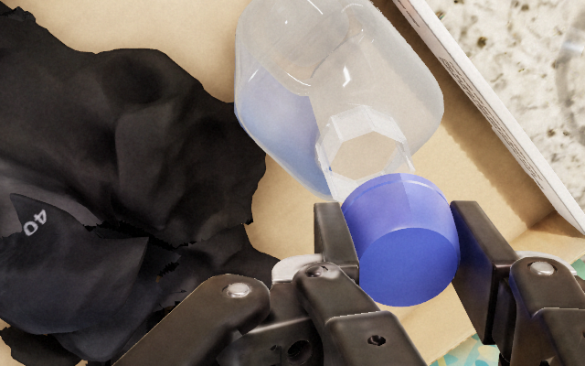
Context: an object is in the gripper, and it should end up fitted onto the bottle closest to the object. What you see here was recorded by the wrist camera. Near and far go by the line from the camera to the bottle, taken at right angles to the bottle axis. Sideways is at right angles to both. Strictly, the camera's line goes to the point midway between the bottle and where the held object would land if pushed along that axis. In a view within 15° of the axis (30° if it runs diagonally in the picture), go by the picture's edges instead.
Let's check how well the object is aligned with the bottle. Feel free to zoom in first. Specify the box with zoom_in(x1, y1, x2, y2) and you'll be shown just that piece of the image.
zoom_in(260, 80, 520, 340)
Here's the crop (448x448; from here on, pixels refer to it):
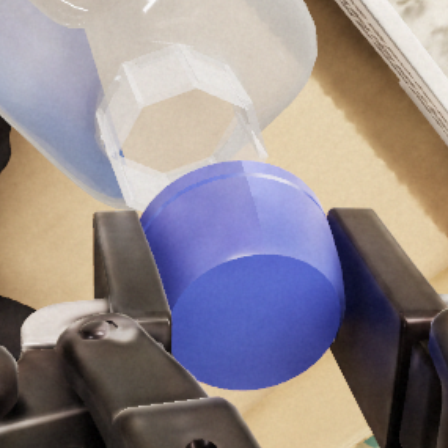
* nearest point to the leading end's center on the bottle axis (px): (195, 169)
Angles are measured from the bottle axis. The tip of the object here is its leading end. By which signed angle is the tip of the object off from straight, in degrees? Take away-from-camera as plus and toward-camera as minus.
-3°
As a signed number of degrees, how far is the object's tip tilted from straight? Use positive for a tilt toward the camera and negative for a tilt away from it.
+3°
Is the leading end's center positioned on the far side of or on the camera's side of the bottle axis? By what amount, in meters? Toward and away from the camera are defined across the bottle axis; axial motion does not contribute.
far side, 0.0146 m
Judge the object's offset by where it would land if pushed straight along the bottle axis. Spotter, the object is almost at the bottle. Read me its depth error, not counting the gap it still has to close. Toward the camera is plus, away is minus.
-14.6 mm
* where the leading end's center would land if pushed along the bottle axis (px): (220, 225)
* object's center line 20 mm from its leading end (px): (252, 318)
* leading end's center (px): (227, 241)
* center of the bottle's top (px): (188, 154)
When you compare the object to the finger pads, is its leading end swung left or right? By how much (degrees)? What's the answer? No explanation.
left, 1°
